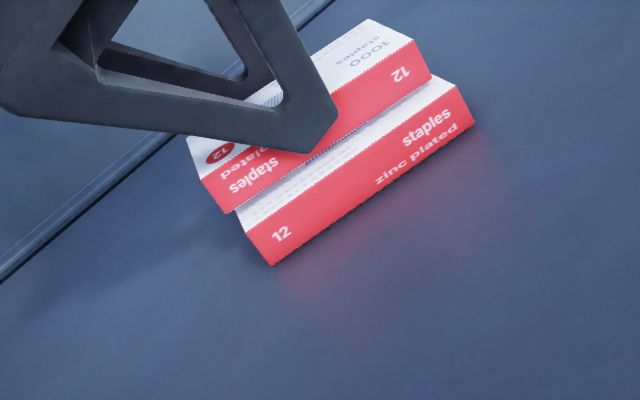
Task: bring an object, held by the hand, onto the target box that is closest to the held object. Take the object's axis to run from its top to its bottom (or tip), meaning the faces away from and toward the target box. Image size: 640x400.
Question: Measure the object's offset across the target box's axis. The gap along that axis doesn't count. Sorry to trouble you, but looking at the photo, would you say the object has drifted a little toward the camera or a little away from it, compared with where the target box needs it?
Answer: away
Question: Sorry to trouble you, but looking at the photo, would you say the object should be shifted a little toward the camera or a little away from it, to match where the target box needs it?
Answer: toward
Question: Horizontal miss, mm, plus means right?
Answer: -3 mm
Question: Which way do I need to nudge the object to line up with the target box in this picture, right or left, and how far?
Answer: Right, 3 mm
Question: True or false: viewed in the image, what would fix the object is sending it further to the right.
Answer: True
